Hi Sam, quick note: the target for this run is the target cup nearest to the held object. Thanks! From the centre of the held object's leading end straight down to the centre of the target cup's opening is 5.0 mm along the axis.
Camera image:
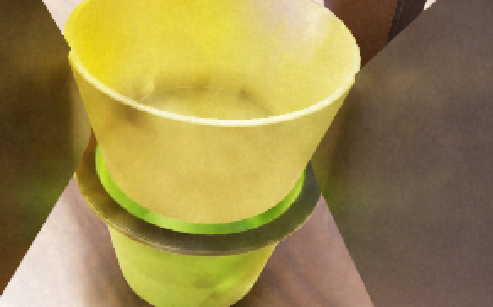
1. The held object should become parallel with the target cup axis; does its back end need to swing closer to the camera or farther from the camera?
farther
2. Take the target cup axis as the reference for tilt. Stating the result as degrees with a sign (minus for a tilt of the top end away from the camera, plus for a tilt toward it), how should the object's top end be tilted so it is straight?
-4°
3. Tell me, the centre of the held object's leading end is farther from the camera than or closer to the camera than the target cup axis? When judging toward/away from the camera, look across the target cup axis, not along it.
closer
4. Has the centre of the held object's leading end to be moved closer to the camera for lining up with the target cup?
no
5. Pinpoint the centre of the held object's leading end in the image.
[204, 146]
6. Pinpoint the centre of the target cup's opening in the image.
[202, 153]
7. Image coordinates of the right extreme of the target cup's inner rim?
[304, 164]
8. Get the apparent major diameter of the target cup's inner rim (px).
209
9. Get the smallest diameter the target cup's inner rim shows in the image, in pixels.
135
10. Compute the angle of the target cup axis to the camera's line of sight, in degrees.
50
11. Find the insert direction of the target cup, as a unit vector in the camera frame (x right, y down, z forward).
[-0.12, 0.77, 0.62]
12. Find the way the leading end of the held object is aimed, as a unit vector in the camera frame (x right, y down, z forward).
[-0.10, 0.73, 0.67]
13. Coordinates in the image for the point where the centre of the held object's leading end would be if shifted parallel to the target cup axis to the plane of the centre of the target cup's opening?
[202, 163]
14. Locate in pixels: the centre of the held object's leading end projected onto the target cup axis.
[204, 135]
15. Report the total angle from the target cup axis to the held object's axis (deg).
4
